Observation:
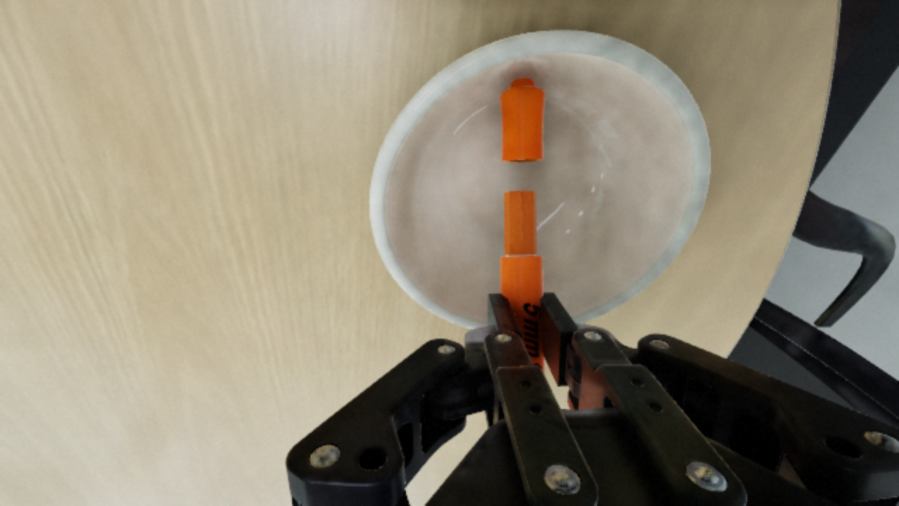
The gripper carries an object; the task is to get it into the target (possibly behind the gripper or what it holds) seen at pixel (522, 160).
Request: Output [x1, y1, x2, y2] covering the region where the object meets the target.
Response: [420, 140, 600, 320]
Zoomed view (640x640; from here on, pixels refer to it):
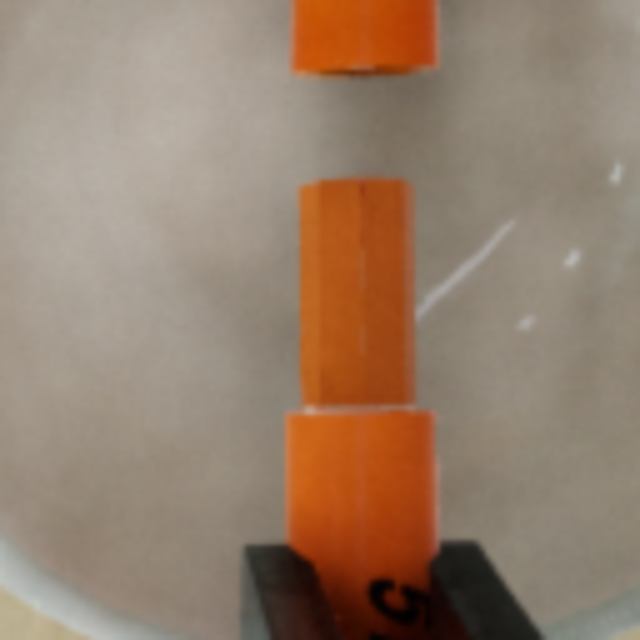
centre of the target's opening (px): (364, 72)
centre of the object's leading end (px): (356, 185)
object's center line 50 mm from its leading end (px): (362, 604)
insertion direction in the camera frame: [-0.03, -0.99, -0.15]
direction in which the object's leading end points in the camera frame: [-0.02, -1.00, -0.01]
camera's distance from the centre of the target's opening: 17.6 cm
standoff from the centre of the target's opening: 13.5 mm
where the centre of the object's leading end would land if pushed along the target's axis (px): (356, 69)
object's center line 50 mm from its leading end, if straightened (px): (356, 590)
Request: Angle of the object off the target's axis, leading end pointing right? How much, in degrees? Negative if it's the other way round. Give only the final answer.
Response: -1
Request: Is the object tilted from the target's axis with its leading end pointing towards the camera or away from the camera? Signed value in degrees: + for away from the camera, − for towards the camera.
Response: +8
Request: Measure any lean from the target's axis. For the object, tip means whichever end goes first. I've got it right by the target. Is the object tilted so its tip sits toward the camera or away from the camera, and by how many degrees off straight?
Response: Tip away from the camera, 8°
